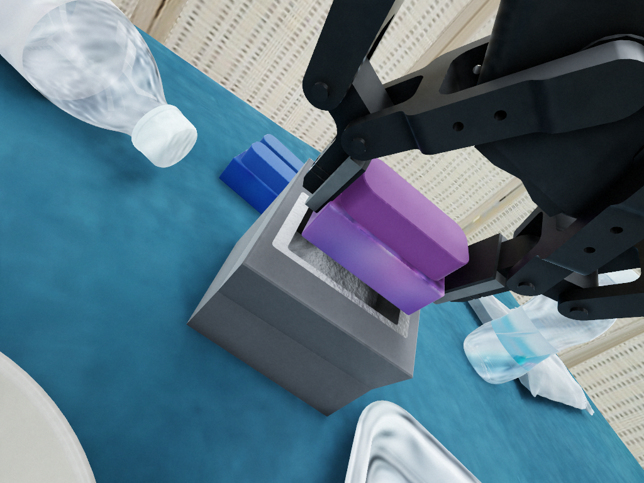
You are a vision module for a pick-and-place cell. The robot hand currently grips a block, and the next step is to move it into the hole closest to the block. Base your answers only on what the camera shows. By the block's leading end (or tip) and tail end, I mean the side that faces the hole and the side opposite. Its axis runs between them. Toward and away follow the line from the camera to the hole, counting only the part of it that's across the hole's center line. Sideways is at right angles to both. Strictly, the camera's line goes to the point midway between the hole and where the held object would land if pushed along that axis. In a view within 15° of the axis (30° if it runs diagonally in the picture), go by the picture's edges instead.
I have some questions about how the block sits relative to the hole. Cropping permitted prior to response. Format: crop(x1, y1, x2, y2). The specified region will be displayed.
crop(220, 150, 440, 370)
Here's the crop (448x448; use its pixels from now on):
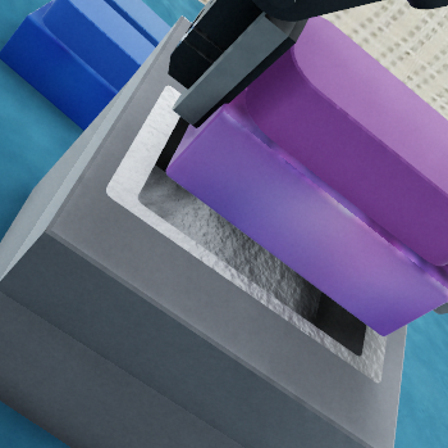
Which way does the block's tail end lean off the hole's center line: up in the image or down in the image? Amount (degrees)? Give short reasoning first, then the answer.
Leading end at x=289, y=215
30 mm back along its center line: x=386, y=140
If it were straight, that would be at x=385, y=146
The difference has a component of 4.8 px up in the image
At about 5.06 px/mm, that's 4.8 / 5.06 = 0.9 mm
Its tail end leans asin(0.9 / 30) = 2° that way, so its leading end points down in the image
Final answer: up, 2°
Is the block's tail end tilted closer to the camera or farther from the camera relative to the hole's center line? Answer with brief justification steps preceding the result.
Leading end at x=289, y=215
30 mm back along its center line: x=386, y=140
If it were straight, that would be at x=385, y=146
The difference has a component of 5.7 px farther from the camera
At about 2.58 px/mm, that's 5.7 / 2.58 = 2.2 mm
Its tail end leans asin(2.2 / 30) = 4° that way, so its leading end points closer to the camera
Final answer: farther
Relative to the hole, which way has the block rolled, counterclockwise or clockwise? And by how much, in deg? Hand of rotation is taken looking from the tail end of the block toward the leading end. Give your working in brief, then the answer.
Across its leading end, its midline runs from x=184, y=132 to x=387, y=291
Matched to the hole, that would run from x=183, y=134 to x=387, y=289
So it's rolled about 1° clockwise
Final answer: clockwise, 1°
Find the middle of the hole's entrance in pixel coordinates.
x=270, y=230
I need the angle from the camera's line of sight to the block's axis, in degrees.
55°
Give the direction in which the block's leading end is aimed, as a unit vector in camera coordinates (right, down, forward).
[-0.57, 0.53, 0.63]
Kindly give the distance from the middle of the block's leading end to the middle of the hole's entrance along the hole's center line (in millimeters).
7.3 mm
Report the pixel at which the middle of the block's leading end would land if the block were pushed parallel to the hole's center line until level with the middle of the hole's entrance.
x=270, y=229
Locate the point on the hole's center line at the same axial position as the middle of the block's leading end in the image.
x=290, y=216
